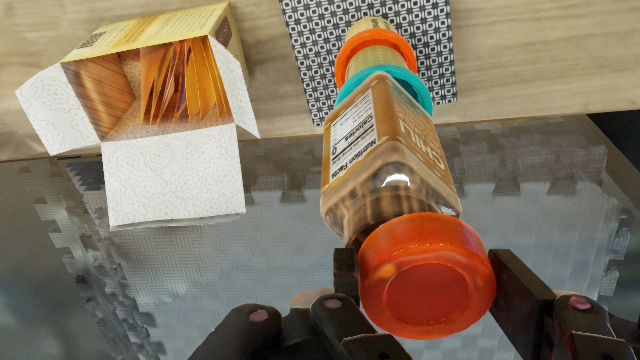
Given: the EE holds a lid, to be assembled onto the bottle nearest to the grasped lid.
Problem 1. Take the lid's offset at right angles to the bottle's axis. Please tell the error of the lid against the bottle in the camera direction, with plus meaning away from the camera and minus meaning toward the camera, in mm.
+2.6 mm

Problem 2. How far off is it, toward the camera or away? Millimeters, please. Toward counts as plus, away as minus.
-2.6 mm

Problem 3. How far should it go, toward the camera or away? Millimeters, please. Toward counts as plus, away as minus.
+2.6 mm

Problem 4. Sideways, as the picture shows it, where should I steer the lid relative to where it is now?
Further left

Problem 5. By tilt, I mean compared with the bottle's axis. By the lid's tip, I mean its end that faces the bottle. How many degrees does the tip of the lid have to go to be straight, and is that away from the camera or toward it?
2°, toward the camera

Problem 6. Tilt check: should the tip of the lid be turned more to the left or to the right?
right

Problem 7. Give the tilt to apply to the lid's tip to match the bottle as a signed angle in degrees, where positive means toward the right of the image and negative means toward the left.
+2°
